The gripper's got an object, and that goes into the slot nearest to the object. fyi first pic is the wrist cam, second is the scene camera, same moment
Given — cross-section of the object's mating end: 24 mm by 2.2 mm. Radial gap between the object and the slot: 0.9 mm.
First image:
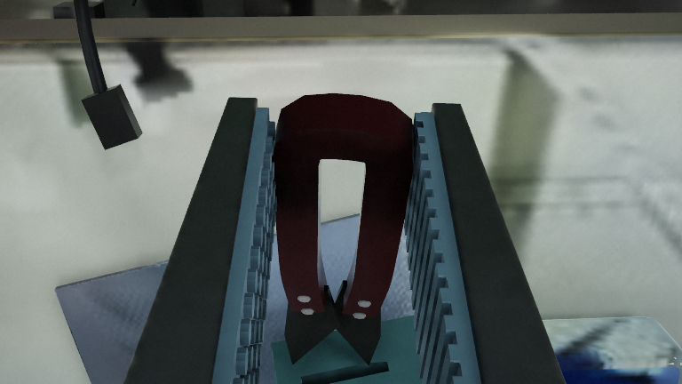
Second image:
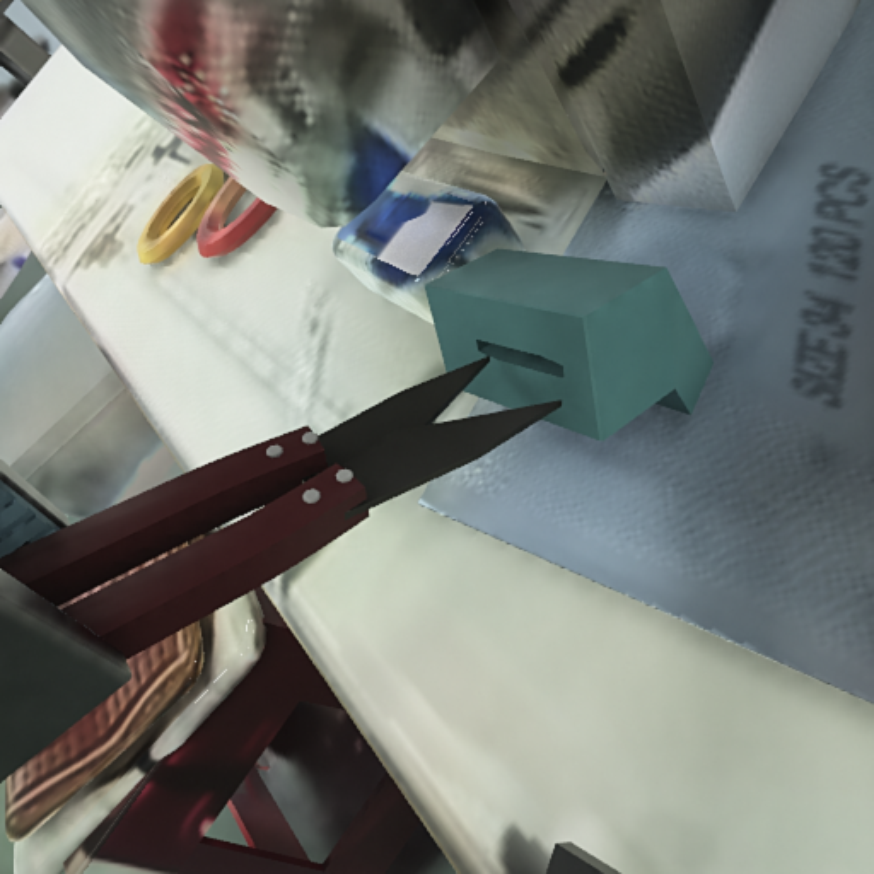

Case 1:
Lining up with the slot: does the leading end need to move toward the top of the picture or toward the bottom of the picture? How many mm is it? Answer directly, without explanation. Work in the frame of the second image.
up, 4.5 mm
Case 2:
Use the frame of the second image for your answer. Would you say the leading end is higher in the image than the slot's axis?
no
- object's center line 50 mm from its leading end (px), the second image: (306, 488)
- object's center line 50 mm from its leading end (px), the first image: (335, 285)
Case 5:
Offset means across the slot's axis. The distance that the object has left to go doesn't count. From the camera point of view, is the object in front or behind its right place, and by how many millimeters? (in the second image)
In front, 1.2 mm
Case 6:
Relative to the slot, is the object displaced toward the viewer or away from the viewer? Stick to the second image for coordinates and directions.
Toward the viewer
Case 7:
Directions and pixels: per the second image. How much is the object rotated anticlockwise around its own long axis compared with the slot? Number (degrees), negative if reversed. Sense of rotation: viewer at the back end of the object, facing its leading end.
-10.4
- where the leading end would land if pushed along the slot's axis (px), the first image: (331, 366)
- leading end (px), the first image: (330, 362)
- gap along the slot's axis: 2.3 mm
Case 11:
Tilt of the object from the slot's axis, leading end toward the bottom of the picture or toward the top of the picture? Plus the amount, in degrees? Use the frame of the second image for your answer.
down, 4.5°
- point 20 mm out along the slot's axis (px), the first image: (342, 345)
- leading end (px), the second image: (523, 379)
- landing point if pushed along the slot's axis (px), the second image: (531, 374)
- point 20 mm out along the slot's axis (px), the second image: (444, 401)
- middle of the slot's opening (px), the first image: (344, 373)
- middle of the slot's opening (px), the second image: (517, 357)
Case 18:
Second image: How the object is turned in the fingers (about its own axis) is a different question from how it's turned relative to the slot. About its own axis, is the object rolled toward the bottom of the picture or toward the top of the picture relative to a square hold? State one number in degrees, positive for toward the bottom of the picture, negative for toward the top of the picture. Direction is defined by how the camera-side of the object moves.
-1.2
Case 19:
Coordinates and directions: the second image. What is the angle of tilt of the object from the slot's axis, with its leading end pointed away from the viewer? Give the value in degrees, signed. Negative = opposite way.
-1.3
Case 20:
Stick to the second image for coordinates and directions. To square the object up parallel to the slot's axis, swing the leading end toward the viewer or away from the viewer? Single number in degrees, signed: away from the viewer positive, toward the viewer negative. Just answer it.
+1.3
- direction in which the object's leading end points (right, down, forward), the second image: [0.81, -0.41, 0.42]
